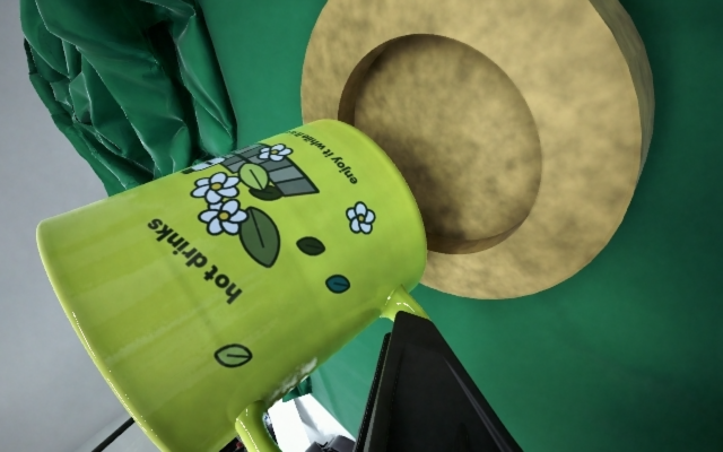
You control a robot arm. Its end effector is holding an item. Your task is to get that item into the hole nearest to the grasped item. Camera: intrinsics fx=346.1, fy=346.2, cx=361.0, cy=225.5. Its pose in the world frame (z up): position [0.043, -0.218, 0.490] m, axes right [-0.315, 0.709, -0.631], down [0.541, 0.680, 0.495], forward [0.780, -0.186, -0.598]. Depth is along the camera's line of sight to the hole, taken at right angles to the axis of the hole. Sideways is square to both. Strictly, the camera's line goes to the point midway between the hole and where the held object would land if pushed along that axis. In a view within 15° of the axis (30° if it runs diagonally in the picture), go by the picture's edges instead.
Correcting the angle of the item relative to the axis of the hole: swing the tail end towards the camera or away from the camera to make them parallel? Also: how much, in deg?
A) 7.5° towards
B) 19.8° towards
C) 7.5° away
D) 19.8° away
A
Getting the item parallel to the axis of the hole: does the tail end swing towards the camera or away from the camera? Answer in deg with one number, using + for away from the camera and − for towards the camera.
-7.5
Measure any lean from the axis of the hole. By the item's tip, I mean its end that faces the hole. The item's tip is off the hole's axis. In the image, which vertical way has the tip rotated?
Down
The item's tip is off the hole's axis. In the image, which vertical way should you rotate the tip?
Up
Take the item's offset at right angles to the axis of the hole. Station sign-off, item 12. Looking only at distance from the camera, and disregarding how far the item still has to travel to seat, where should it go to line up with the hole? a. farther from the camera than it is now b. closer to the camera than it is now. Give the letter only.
b
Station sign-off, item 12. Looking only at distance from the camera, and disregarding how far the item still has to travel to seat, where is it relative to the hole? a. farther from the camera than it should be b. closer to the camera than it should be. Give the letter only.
a
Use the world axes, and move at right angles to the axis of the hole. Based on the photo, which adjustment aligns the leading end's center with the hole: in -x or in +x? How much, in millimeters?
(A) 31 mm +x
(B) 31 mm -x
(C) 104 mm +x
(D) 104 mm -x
B
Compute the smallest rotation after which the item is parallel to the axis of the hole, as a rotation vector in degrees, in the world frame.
[-7, -6, 0]
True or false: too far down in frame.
True
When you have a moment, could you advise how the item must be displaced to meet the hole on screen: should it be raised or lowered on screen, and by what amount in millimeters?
Raised, 1 mm
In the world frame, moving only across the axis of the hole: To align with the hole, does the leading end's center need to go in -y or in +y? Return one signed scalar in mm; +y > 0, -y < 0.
8
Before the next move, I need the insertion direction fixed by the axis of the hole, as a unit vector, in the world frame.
[0.00, 0.00, -1.00]
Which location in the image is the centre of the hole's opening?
[420, 160]
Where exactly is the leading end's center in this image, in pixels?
[356, 210]
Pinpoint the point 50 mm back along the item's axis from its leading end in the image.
[256, 269]
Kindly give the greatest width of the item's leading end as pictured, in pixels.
191 px
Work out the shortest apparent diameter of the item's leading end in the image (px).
98 px
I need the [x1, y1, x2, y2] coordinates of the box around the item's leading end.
[301, 118, 429, 289]
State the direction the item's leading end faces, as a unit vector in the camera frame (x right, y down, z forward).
[0.74, -0.46, 0.49]
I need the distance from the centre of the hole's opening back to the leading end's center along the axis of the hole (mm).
17 mm
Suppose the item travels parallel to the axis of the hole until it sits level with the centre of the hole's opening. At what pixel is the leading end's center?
[379, 194]
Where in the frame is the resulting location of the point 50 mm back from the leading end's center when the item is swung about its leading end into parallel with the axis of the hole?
[267, 276]
